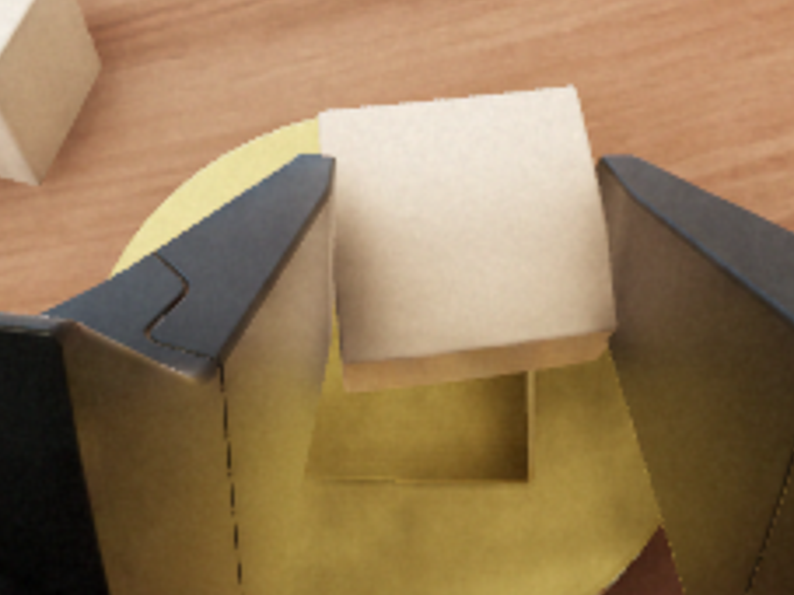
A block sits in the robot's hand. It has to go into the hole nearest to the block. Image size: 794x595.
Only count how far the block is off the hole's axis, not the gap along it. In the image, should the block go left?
Yes

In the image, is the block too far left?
No

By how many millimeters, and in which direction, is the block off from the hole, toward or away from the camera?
7.1 mm away from the camera

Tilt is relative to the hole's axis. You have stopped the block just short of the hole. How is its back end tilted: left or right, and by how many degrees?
Right, 3°

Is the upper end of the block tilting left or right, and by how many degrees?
Right, 3 degrees

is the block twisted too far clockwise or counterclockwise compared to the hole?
counterclockwise

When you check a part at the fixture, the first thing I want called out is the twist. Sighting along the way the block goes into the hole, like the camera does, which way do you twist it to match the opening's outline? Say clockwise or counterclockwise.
clockwise

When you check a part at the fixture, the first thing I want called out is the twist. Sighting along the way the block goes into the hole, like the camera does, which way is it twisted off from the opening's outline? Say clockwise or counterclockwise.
counterclockwise

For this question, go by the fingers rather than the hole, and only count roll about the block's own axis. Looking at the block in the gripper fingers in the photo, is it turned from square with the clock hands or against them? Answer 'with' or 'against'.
against

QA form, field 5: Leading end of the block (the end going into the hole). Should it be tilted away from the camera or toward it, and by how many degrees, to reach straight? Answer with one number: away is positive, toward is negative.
-11°
